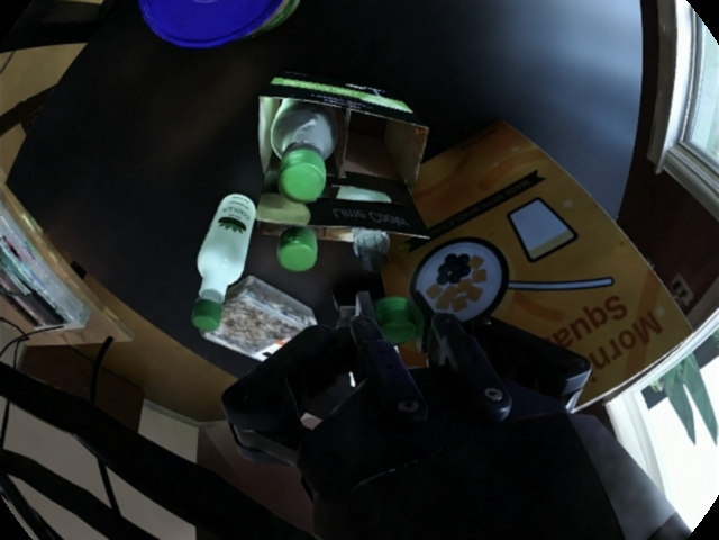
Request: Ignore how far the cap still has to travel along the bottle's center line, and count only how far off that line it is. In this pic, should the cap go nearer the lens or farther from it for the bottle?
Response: Nearer
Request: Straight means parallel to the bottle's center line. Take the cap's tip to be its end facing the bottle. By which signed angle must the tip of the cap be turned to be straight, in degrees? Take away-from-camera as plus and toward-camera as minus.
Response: -5°
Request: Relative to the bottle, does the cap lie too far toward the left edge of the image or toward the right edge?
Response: It lies too far toward the right edge.
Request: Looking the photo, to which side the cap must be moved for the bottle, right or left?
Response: Left
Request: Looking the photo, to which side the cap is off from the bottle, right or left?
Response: Right
